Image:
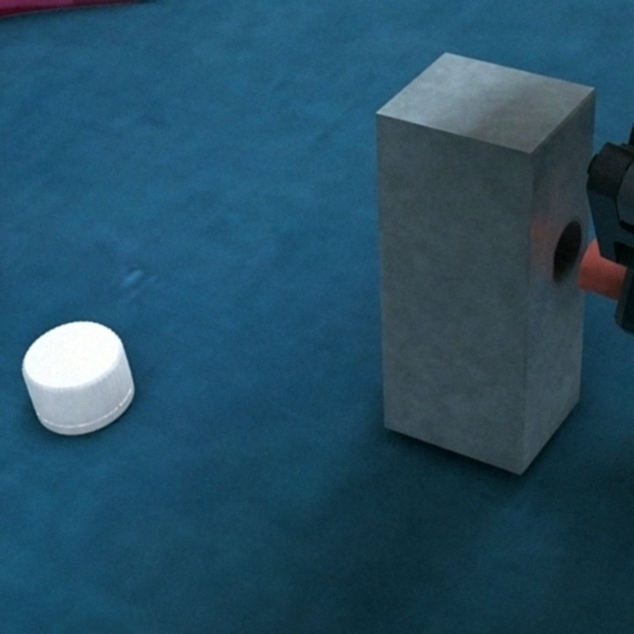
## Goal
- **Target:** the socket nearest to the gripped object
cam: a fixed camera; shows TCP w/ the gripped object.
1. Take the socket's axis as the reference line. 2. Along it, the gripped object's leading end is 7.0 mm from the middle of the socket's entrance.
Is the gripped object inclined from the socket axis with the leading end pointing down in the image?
no

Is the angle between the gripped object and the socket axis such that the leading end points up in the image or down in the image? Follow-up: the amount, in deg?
up, 3°

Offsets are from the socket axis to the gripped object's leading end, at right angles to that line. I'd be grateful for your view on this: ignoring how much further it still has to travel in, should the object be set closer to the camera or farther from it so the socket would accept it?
closer

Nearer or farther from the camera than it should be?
farther

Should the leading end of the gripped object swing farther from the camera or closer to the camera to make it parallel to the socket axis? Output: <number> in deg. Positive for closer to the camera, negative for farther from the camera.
-1

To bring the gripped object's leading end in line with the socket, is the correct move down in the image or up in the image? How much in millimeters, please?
up, 1.5 mm

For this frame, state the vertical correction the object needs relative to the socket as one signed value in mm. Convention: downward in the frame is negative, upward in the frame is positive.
+1.5 mm
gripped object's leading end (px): [590, 263]
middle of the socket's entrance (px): [567, 251]
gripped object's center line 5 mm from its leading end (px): [606, 269]
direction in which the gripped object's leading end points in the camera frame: [-0.84, -0.33, 0.43]
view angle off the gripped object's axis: 72°
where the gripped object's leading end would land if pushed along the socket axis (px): [567, 257]
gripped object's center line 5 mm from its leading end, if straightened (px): [606, 268]
